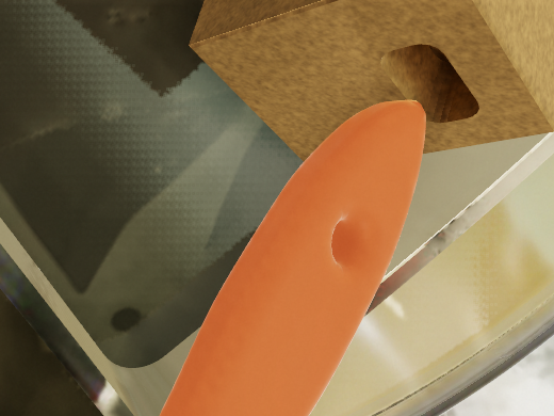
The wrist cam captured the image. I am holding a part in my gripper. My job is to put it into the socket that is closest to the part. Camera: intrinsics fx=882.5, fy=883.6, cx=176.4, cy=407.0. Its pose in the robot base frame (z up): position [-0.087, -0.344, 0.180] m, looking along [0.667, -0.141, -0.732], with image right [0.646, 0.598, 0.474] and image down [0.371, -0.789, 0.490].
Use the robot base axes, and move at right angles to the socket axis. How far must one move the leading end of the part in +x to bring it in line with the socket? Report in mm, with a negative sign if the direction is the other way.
-0.4
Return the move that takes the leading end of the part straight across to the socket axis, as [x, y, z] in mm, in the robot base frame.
[-0.4, 1.7, 3.1]
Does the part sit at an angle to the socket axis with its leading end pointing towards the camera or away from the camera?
Away
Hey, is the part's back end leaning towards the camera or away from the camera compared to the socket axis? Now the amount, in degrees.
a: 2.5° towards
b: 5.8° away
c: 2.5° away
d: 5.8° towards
a
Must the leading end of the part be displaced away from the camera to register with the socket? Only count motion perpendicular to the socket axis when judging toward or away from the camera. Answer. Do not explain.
No
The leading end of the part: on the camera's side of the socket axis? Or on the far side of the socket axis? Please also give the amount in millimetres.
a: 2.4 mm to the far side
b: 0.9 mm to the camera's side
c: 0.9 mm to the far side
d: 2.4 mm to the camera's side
a
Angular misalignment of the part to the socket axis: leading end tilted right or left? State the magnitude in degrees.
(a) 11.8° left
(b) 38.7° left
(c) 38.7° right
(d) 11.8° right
d
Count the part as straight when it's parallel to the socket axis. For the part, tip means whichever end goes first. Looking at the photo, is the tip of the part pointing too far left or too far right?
It's pointing too far right.
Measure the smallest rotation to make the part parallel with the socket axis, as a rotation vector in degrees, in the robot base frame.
[-8, 4, 8]
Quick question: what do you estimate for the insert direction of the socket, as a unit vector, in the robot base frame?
[0.00, 0.88, -0.48]
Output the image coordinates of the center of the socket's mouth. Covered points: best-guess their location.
(430, 85)
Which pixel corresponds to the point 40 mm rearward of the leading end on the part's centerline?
(287, 319)
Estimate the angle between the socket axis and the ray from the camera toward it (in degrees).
53.9°
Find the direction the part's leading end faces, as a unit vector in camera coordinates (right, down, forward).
[0.49, -0.84, 0.23]
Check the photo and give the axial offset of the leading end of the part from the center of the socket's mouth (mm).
2.6 mm
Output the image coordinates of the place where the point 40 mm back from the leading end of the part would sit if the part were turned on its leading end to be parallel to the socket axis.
(340, 343)
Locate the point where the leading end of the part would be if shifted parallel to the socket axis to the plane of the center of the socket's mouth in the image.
(411, 92)
